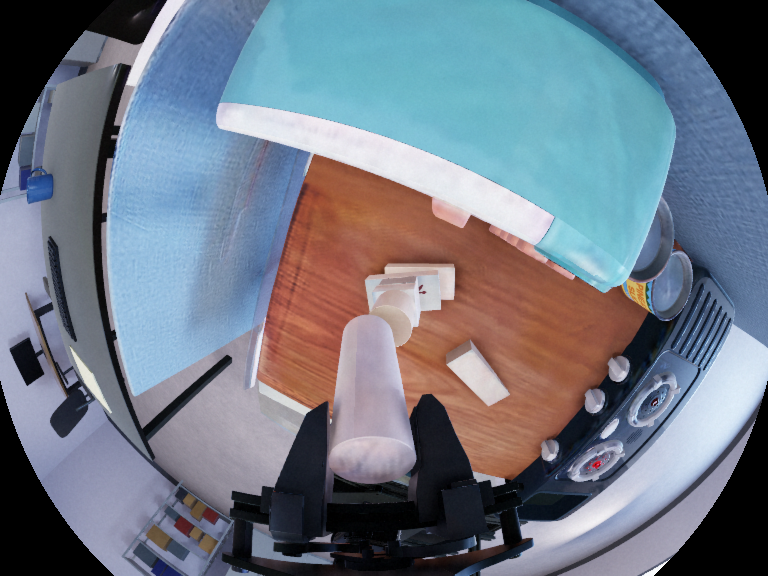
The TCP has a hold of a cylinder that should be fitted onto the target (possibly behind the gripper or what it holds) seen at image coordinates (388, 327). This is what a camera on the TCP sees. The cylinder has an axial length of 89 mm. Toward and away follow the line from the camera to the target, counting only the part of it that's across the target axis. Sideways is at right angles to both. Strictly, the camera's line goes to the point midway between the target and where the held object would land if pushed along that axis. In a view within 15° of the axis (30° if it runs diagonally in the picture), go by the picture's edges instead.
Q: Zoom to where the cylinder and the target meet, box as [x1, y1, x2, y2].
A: [160, 240, 450, 530]
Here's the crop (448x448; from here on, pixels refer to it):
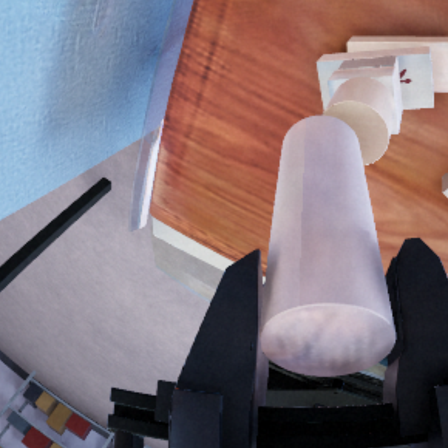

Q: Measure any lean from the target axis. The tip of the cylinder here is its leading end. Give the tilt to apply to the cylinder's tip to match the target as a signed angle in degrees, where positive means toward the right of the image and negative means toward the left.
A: +14°

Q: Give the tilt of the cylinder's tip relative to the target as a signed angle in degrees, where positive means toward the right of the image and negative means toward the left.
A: -14°
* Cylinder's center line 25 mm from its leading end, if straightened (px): [303, 184]
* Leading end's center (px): [320, 149]
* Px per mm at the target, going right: 2.5

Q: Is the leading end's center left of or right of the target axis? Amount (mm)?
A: 9.1 mm left

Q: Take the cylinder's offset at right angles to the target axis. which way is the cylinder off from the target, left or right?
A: left
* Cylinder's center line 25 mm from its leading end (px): [321, 185]
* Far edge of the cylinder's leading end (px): [308, 179]
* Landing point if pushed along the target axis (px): [326, 139]

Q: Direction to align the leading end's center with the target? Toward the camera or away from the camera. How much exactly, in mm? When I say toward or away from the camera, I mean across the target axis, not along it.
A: 6.4 mm toward

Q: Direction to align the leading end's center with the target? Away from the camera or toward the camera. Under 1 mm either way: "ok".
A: Toward
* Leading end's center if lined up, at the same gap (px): [348, 146]
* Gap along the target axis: 9.0 mm
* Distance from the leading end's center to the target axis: 11.1 mm
